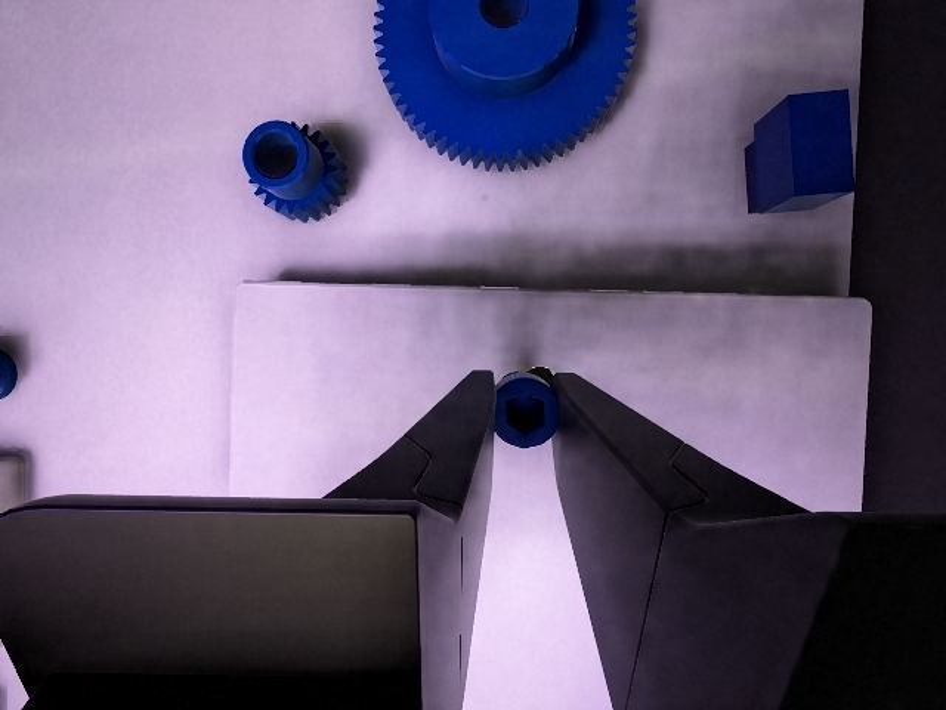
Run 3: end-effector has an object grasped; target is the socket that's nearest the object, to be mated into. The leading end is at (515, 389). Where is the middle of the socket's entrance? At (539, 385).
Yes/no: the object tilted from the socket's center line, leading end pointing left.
Yes
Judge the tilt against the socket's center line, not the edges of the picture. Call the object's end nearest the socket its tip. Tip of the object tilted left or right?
Left
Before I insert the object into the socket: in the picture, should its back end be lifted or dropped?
Lifted
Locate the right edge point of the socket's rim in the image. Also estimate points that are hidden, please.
(559, 385)
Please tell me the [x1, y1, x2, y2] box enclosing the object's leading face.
[497, 371, 534, 408]
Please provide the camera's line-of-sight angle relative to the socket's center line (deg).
5.9°
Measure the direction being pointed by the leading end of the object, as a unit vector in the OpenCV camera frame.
[0.02, -0.09, 1.00]
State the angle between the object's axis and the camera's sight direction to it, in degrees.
9.0°
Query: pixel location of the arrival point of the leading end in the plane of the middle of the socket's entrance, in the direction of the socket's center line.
(515, 387)
